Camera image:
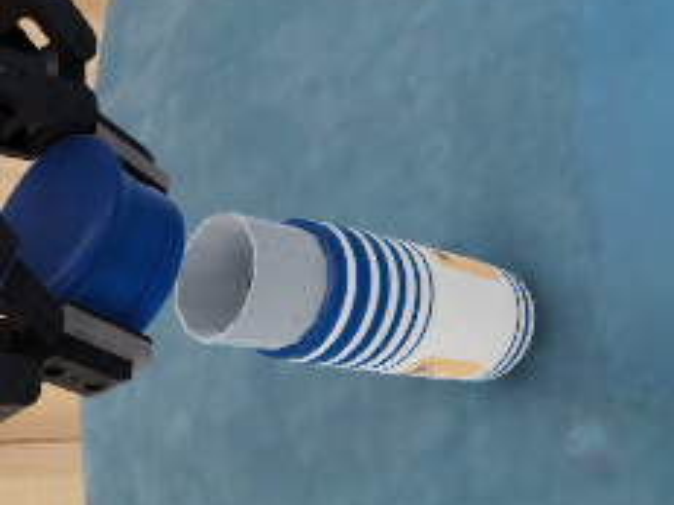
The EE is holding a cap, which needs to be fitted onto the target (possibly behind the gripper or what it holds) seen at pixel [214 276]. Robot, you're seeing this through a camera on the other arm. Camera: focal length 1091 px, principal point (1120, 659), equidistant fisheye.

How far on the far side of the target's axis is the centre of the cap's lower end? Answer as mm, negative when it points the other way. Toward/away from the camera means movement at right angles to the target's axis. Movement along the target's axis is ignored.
-3.4
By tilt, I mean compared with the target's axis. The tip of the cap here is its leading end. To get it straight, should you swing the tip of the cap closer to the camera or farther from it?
closer
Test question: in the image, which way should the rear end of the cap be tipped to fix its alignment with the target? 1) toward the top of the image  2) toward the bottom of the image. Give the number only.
2
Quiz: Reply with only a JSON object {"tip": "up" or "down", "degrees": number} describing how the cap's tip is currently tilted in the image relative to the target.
{"tip": "down", "degrees": 15}
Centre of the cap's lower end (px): (125, 271)
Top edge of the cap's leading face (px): (157, 193)
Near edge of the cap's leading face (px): (176, 281)
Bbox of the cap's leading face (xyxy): [69, 194, 186, 352]
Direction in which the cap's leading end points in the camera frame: [-0.16, 0.06, 0.98]
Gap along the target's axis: 40.6 mm
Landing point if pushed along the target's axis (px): (219, 284)
